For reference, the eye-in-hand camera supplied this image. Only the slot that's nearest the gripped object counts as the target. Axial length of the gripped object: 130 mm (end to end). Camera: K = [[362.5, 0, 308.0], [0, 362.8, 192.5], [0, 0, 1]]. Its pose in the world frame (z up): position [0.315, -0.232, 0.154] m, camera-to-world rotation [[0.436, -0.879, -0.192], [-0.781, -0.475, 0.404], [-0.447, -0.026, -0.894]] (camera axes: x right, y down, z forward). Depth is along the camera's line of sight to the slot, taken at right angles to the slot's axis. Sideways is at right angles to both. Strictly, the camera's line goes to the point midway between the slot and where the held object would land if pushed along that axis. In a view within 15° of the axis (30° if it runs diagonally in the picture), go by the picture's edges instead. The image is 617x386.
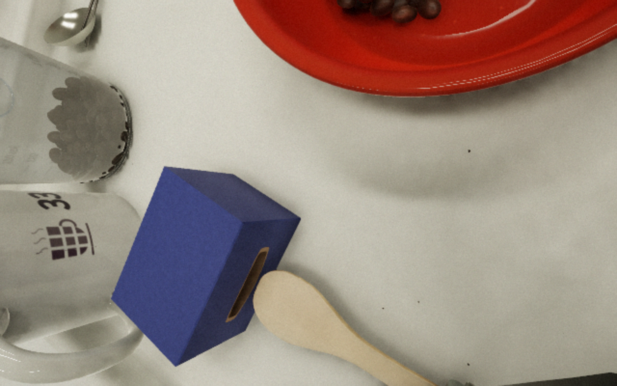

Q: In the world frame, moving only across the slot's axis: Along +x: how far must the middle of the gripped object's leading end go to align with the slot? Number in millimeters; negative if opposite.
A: +0.6
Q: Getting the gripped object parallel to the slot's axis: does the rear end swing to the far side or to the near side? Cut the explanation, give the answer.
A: Near side
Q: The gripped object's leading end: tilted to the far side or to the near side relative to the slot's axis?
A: Near side
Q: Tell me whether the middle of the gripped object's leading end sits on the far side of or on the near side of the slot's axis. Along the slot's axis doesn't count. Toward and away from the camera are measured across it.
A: Far side
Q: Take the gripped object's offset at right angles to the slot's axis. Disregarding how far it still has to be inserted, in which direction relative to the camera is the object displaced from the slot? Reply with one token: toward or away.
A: away
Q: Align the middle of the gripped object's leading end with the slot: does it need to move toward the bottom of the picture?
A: Yes
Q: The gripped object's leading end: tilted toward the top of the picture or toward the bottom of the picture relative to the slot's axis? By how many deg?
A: 5° down
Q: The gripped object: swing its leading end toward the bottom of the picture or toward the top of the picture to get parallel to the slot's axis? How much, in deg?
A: 5° up
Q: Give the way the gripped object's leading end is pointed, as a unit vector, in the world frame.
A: [-0.05, 0.99, 0.09]
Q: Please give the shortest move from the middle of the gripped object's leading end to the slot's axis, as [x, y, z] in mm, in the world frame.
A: [0.6, 0.0, 4.5]
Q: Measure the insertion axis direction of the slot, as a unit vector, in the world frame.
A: [0.00, 1.00, 0.00]
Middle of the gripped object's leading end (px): [257, 285]
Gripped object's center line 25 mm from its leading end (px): [302, 314]
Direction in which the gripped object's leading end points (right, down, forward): [-0.84, -0.43, 0.33]
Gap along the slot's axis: 2.0 mm
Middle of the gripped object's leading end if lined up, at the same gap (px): [252, 286]
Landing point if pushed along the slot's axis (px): [254, 283]
